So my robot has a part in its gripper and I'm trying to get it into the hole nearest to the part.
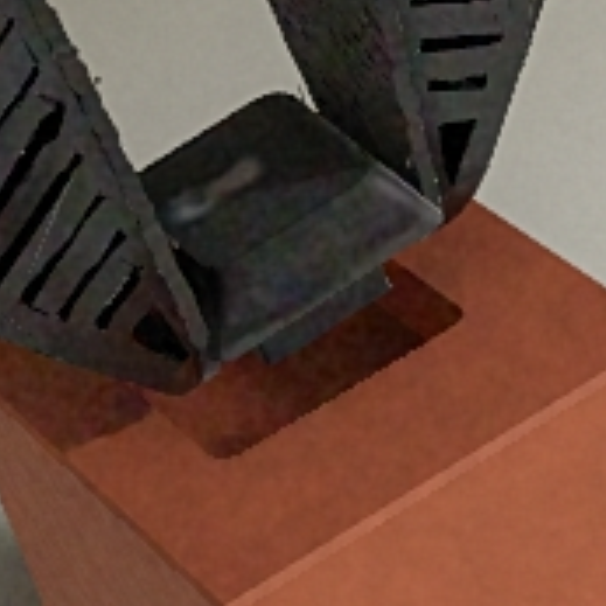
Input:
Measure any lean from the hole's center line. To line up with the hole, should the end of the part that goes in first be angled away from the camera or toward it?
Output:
toward
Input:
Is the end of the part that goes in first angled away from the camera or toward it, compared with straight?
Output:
away
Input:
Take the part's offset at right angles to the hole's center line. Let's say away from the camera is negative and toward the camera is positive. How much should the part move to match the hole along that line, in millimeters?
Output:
+0.6 mm
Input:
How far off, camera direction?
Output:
0.6 mm too far from the camera.
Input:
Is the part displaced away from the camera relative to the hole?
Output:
Yes
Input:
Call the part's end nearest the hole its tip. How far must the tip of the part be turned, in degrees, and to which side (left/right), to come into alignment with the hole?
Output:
4.8 degrees, left
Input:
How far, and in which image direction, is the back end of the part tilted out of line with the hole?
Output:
4.8° to the left
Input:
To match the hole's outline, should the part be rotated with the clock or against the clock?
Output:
against
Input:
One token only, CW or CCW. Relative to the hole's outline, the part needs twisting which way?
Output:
CCW
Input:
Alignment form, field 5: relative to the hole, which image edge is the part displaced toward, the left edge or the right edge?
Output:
Right edge
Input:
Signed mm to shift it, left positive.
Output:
2.3 mm
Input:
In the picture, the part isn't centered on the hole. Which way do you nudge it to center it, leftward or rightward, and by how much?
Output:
Leftward, 2.3 mm
